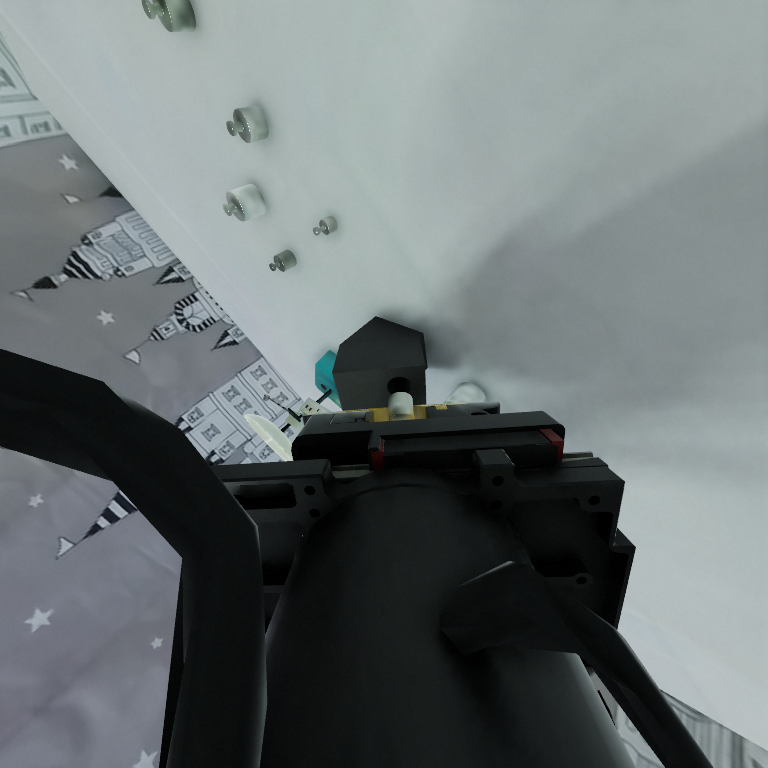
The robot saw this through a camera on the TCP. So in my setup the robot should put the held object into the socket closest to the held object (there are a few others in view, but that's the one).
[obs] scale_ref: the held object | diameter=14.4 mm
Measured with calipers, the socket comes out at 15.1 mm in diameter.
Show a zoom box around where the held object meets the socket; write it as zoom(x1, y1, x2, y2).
zoom(370, 340, 470, 440)
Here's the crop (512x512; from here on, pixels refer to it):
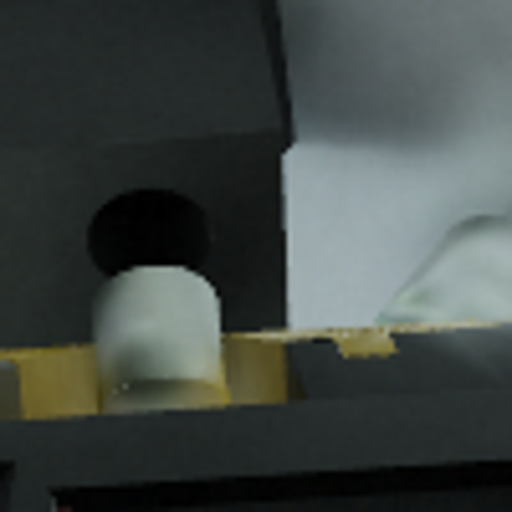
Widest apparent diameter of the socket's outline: 127 px
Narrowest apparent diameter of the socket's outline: 100 px
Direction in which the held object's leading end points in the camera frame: [-0.03, -0.78, 0.63]
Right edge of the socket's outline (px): (213, 236)
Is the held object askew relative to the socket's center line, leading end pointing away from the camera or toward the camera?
Toward
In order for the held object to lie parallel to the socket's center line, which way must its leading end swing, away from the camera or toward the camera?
Away
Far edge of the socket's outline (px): (152, 288)
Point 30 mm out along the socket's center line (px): (160, 418)
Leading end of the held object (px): (153, 300)
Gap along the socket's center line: 9.3 mm
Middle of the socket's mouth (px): (149, 240)
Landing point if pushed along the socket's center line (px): (150, 250)
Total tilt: 14°
